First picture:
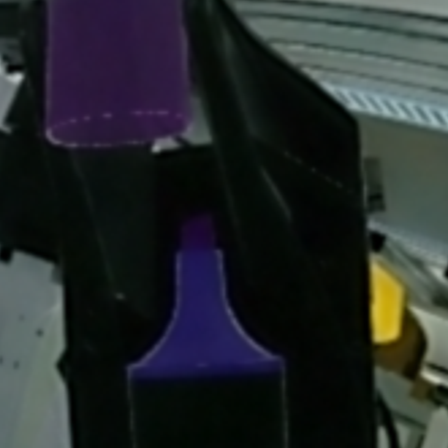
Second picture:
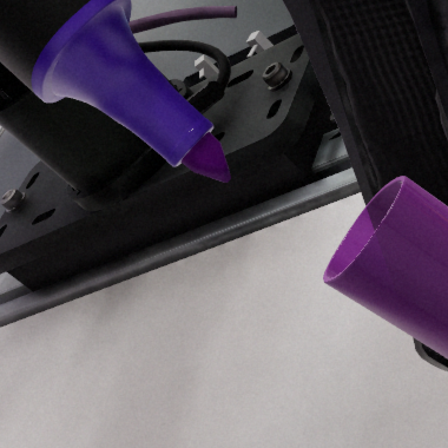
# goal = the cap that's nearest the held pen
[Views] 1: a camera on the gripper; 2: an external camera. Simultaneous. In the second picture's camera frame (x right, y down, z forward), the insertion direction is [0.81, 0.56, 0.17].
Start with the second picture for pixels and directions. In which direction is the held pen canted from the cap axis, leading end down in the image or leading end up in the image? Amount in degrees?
8° down
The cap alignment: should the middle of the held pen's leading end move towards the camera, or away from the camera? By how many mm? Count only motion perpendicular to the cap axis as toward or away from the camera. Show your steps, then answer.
The second picture: leading end at [230, 178], cap at [361, 229]
The first picture: leading end at [197, 214], cap at [118, 129]
Let g be the gap along the axis, d the offset away from the second picture's camera, and s the offset downward in the second picture
s ≈ 4.0 mm
In the second picture it looks 19.3 mm out along the axis: 0.99 g + 0.11 d = 19.3
In the first picture it looks 13.2 mm across the axis (right is positive): 1.0 d - 0.02 s = 13.2
Solving: g = 18.0 mm, d = 13.3 mm
Final answer: 13.3 mm towards
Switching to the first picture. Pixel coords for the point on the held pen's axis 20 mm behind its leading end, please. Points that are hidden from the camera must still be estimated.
[203, 327]
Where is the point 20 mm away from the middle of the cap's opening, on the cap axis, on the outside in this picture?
[122, 234]
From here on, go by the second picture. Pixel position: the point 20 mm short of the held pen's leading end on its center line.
[121, 81]
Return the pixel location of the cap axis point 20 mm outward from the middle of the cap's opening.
[233, 144]
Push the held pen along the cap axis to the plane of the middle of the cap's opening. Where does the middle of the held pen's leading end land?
[336, 248]
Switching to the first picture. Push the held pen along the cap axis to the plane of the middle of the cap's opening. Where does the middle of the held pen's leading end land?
[192, 119]
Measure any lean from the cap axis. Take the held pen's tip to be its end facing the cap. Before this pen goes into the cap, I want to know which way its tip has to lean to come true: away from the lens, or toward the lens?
Away from the lens
